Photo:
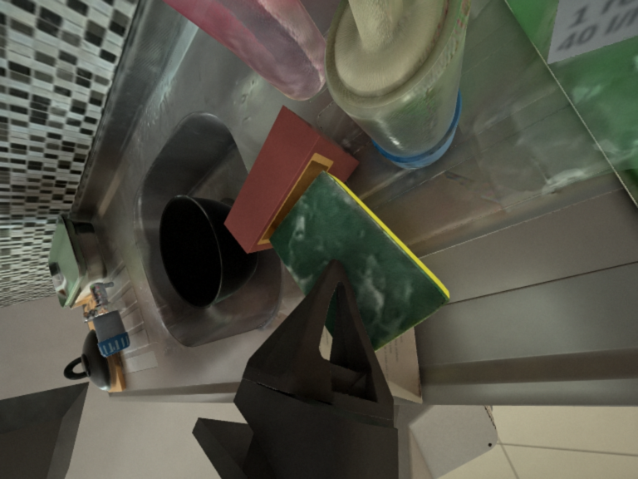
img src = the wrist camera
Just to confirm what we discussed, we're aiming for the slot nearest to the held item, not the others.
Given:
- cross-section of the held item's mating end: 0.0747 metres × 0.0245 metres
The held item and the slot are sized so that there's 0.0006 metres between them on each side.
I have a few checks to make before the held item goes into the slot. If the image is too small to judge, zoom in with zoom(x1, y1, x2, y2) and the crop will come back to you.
zoom(200, 80, 470, 350)
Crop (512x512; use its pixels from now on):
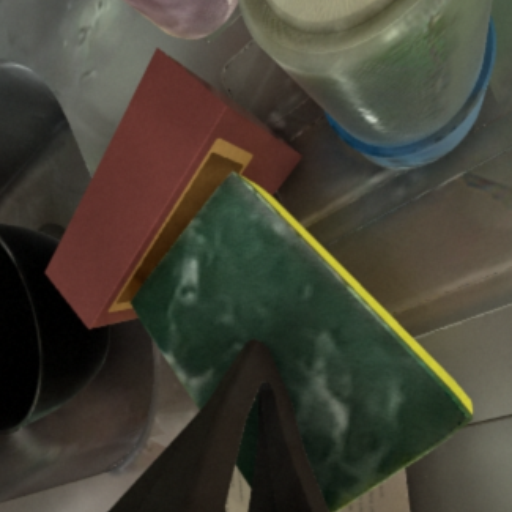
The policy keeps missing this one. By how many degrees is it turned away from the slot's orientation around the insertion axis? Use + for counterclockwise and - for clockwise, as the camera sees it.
-4°
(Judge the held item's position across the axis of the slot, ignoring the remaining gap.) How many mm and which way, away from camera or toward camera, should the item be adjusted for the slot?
8 mm toward the camera.
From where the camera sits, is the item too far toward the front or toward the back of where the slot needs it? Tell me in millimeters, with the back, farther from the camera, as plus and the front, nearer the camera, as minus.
+8 mm
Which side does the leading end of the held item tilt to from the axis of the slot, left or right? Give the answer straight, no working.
Right
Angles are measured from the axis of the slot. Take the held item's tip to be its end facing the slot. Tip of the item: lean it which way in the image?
Left
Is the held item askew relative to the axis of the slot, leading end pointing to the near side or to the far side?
Far side
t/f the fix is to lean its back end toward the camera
false
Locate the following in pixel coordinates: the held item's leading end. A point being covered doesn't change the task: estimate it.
(191, 244)
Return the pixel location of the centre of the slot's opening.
(178, 236)
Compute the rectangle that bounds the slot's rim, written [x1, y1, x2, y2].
[115, 151, 244, 303]
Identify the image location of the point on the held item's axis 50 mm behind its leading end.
(260, 330)
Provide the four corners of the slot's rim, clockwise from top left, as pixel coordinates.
(211, 151), (244, 165), (153, 297), (115, 303)
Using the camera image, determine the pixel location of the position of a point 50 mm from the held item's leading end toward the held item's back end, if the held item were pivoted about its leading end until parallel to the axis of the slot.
(270, 325)
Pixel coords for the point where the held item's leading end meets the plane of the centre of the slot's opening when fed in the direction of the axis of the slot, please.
(187, 240)
